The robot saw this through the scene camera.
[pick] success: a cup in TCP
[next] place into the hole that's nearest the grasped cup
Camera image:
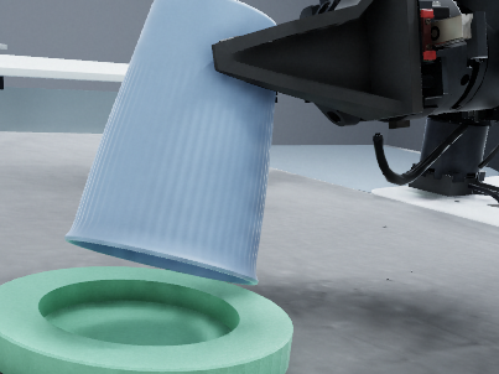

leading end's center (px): (161, 264)
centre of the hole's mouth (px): (140, 309)
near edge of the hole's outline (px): (136, 345)
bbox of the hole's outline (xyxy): [38, 279, 239, 345]
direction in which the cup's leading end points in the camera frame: [-0.22, 0.98, -0.03]
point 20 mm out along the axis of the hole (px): (143, 264)
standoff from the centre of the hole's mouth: 21.2 mm
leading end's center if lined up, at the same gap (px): (143, 262)
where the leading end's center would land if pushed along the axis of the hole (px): (157, 310)
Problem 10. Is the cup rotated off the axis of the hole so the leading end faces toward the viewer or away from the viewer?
toward
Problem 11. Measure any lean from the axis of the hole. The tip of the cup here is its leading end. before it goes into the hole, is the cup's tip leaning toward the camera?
yes
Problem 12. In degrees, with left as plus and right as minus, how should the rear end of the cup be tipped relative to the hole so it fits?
+8°
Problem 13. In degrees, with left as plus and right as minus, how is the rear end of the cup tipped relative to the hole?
-8°
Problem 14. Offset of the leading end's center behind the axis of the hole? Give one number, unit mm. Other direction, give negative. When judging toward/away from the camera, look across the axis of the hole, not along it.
-0.9
